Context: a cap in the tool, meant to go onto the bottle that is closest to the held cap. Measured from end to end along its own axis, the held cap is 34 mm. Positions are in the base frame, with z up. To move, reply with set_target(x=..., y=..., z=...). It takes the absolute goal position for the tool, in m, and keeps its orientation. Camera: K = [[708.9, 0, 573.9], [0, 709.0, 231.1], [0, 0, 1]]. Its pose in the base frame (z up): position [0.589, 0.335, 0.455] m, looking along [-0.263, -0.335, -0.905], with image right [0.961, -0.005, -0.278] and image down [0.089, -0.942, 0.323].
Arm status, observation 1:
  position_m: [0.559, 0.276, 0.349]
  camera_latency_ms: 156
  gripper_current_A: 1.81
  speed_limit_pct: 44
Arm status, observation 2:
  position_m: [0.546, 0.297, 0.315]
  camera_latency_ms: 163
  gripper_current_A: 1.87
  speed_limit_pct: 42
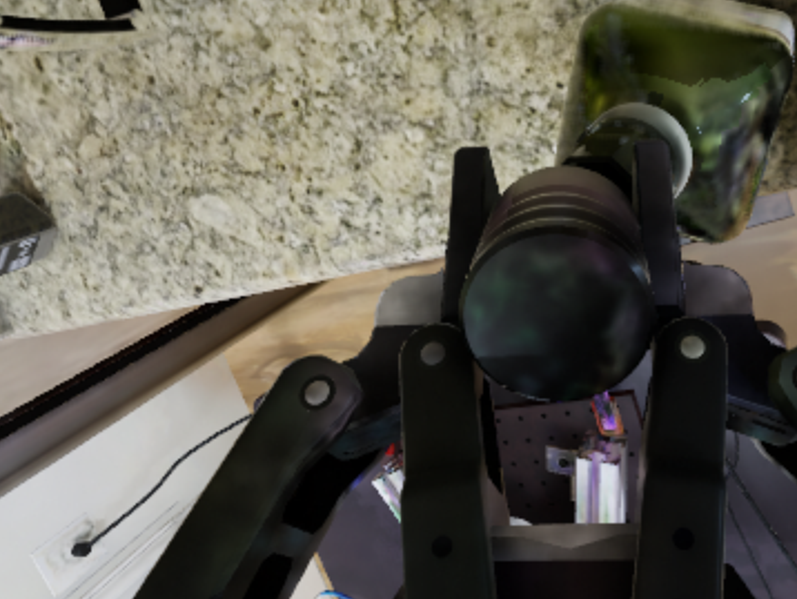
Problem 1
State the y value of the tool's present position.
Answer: 0.297 m

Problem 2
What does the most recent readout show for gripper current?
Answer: 1.87 A

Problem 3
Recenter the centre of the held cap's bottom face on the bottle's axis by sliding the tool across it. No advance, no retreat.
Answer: set_target(x=0.546, y=0.297, z=0.315)

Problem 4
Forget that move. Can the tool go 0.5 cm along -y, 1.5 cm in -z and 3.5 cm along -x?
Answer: set_target(x=0.511, y=0.292, z=0.300)

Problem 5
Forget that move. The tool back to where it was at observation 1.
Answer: set_target(x=0.559, y=0.276, z=0.349)
